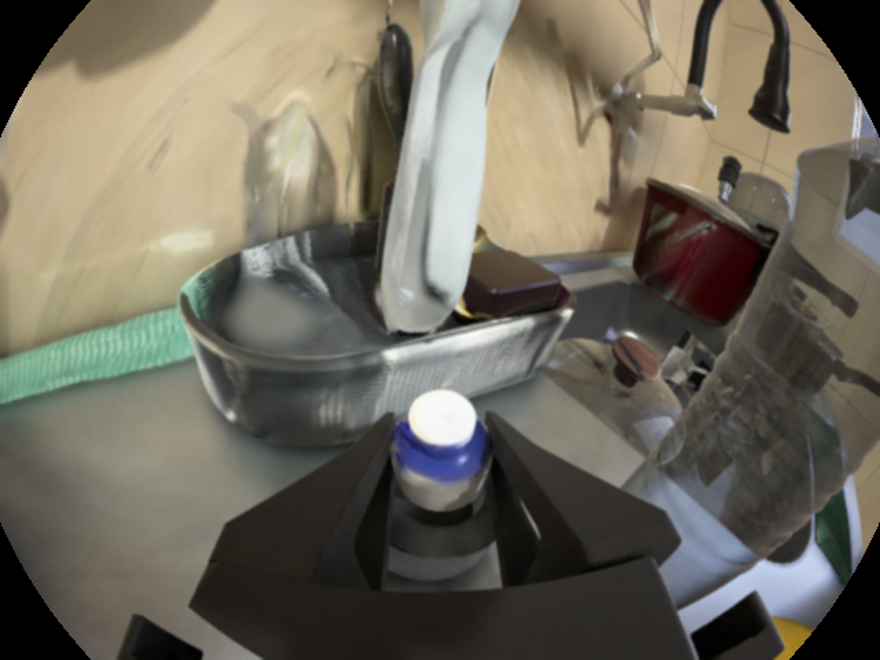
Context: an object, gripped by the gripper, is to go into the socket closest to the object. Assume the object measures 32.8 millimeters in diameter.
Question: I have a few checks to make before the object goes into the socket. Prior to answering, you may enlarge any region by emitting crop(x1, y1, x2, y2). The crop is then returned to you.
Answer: crop(330, 370, 530, 570)
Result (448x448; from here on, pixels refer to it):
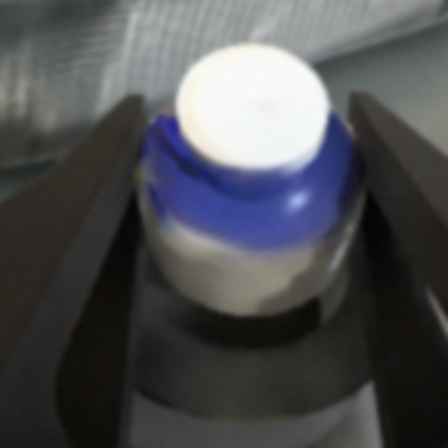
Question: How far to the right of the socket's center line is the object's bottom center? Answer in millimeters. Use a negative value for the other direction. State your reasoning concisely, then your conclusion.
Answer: Bottom at (249, 220), socket at (240, 248)
Gap along the axis ≈ 9.4 mm
Pushed straight in, it lands at (239, 249)
Its miss has a component of 0.2 px left
Scale that way ≈ 6.04 px/mm
Offset = 0.2 / 6.04 = 0.0 mm
So: 0.0
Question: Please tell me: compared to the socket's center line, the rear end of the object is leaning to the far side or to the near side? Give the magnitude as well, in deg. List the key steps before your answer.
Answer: Bottom at (249, 220)
30 mm back along its center line: (256, 117)
If it were straight, that would be at (289, 94)
The difference has a component of 27.7 px to the near side
At about 5.69 px/mm, that's 27.7 / 5.69 = 4.9 mm
Its rear end leans asin(4.9 / 30) = 9° that way, so its bottom points to the far side
So: near side, 9 deg
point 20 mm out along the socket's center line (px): (262, 181)
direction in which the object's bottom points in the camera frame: [-0.02, 0.76, 0.65]
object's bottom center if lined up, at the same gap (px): (250, 219)
